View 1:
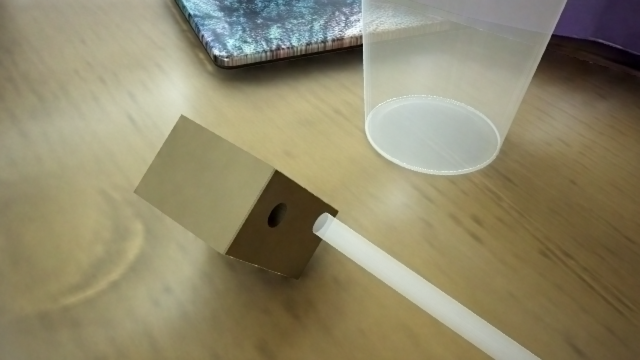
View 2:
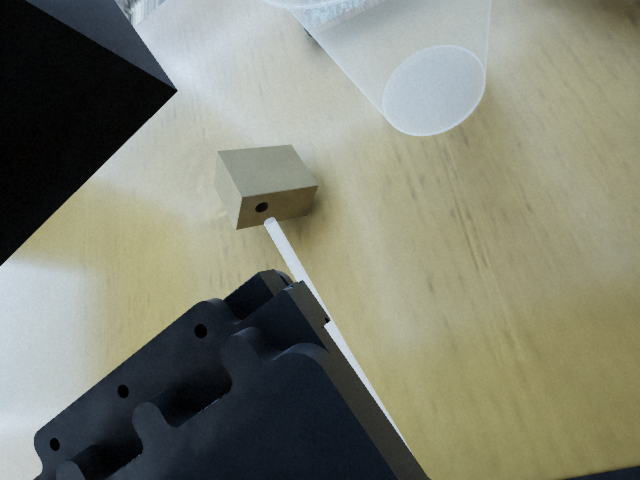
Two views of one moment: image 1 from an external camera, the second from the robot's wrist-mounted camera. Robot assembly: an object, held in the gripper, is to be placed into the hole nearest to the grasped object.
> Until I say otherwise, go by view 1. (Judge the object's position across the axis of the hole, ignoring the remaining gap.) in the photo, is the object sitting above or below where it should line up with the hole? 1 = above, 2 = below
1
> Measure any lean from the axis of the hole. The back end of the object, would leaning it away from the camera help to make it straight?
No
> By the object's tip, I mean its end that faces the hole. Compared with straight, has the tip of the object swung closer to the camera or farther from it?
closer
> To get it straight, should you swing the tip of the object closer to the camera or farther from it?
farther
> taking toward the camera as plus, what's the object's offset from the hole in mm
+2.7 mm
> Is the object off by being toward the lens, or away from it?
Toward the lens, 2.7 mm.
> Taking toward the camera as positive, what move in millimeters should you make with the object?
-2.7 mm
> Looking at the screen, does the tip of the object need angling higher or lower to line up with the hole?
Lower
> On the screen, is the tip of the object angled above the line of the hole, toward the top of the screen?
Yes
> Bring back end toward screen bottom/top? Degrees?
Toward screen top, 3°
